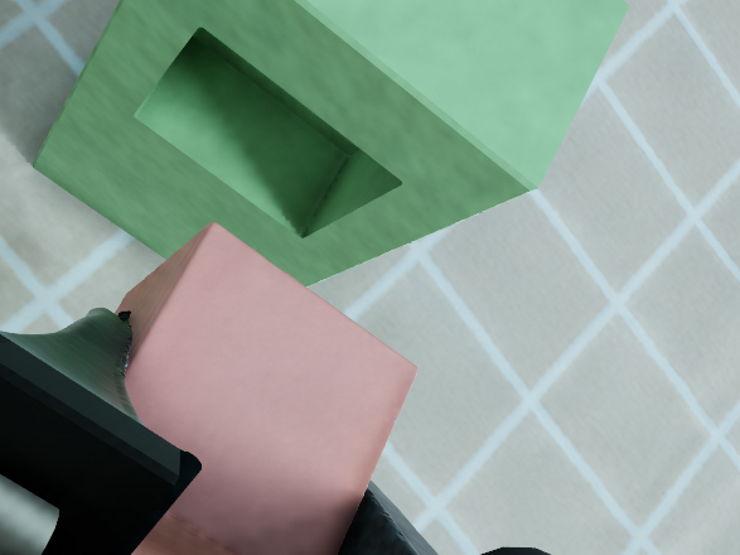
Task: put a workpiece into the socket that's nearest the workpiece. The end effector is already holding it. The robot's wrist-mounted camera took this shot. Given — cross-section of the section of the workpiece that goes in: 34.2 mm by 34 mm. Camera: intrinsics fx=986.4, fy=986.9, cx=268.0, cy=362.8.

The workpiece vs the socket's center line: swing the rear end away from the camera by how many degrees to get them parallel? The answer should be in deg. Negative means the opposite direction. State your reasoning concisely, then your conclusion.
If it were straight, the workpiece would be seen about 72° from end-on
It's seen about 65° from end-on
Its rear end leans 72 - 65 = 7° toward the camera, so its leading end points away from the camera
Answer: +7
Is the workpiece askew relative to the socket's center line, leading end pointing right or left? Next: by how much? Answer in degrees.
Left, 1 deg
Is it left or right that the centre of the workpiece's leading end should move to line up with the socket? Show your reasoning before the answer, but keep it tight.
Leading end at (264, 325), socket at (258, 146)
Gap along the axis ≈ 25.8 mm
Pushed straight in, it lands at (345, 183)
Its miss has a component of 93.8 px right
Scale that way ≈ 6.62 px/mm
Offset = 93.8 / 6.62 = 14.2 mm
Answer: Left
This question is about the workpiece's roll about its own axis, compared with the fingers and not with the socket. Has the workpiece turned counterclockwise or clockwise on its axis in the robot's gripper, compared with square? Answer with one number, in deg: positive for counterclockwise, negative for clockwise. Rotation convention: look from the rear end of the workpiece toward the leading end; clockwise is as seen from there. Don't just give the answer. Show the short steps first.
Across its leading end, its midline runs from (166, 257) to (356, 389)
Square in the fingers, that would run from (166, 256) to (354, 389)
So it's rolled about 1° counterclockwise
Answer: +1
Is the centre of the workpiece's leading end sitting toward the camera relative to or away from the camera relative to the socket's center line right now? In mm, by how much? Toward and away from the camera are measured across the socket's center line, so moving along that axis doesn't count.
Toward, 4.5 mm
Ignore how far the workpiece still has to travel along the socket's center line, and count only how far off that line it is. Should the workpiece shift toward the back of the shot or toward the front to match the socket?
Toward the back
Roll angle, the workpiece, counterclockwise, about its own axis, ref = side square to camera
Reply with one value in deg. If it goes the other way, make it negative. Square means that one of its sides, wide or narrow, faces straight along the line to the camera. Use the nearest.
-16
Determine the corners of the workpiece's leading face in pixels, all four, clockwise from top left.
(127, 289), (213, 216), (422, 367), (302, 407)
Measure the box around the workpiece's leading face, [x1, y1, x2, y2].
[127, 216, 422, 407]
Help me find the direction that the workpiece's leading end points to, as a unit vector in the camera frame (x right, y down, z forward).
[0.43, -0.82, 0.39]
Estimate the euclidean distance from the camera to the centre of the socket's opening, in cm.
15.5 cm
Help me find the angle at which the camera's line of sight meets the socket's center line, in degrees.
63 deg
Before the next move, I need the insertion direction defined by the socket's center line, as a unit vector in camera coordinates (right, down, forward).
[0.47, -0.83, 0.29]
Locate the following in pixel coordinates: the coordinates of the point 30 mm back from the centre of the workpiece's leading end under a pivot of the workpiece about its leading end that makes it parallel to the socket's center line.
(158, 510)
